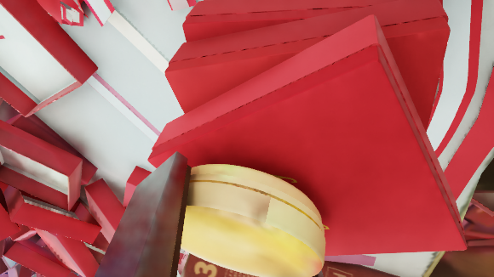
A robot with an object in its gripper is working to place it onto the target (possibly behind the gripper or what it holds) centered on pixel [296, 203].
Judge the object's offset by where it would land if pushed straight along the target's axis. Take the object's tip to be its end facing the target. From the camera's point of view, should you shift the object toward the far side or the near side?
The far side
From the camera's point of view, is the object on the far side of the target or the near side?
The near side
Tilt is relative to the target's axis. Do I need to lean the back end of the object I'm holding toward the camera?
Yes.
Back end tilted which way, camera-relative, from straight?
Away from the camera.
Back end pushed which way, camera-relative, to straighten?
Toward the camera.
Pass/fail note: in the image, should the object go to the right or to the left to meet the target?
To the right
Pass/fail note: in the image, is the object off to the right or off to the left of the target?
Off to the left
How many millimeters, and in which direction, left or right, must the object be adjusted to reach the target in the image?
19.3 mm, right
